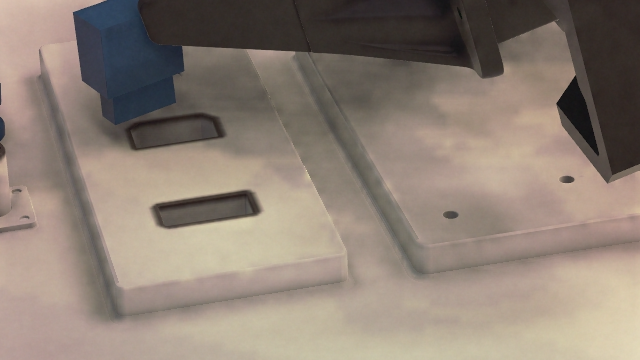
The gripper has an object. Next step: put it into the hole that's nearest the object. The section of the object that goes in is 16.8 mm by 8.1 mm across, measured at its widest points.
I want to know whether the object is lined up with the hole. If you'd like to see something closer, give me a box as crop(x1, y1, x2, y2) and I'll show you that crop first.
crop(40, 0, 300, 260)
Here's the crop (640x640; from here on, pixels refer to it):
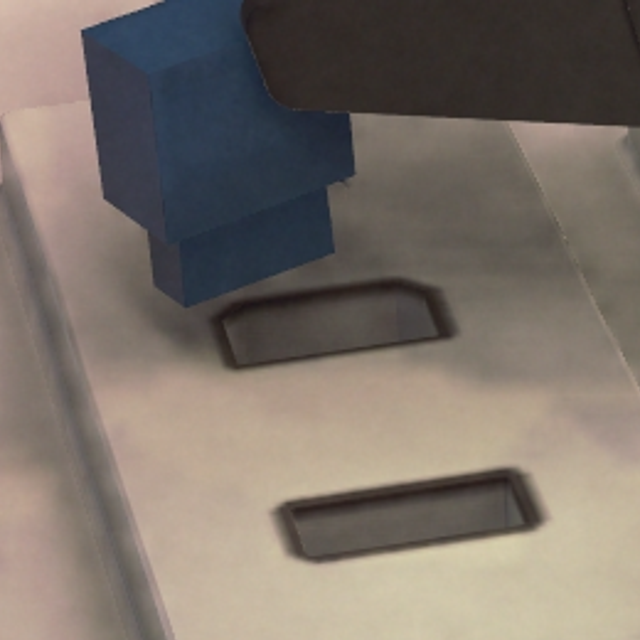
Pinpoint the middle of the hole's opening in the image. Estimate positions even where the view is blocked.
(329, 320)
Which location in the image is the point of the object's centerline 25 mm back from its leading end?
(213, 27)
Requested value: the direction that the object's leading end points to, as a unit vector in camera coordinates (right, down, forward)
[0.05, 0.86, 0.51]
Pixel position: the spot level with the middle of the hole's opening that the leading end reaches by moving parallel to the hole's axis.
(244, 332)
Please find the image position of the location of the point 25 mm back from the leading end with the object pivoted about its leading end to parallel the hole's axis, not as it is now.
(221, 26)
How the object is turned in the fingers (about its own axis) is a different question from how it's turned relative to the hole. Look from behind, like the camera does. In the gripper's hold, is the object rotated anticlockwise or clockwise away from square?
It's rotated anticlockwise by 21 degrees.
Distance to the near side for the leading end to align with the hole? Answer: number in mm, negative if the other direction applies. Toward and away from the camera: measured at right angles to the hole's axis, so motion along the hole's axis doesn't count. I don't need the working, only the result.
-1.2
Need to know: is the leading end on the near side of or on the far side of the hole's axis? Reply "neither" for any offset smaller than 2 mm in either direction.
neither
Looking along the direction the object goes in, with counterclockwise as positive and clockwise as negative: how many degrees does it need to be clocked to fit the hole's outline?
-22°
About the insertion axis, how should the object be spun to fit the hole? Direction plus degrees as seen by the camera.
CW 22°
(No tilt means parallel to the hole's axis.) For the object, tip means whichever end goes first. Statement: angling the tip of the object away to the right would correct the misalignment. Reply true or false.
false
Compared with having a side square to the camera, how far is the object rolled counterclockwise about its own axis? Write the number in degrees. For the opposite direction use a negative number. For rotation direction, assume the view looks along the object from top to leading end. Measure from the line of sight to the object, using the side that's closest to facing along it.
30
